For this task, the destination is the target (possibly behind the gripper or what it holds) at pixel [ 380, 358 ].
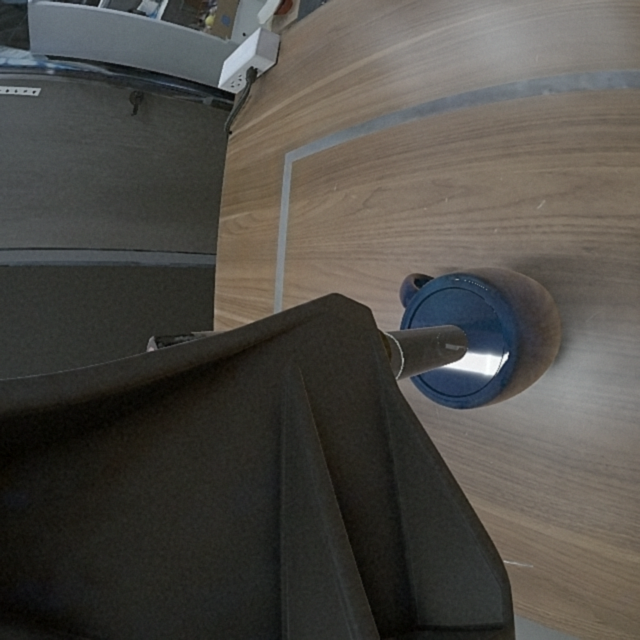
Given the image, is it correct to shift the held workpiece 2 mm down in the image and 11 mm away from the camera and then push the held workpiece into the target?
Yes. It's already straight, so go ahead.
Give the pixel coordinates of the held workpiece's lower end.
(370, 352)
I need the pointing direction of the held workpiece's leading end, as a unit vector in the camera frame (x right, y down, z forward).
[0.75, -0.04, 0.66]
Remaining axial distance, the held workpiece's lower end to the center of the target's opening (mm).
17 mm
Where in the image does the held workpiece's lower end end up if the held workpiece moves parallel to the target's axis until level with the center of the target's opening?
(404, 346)
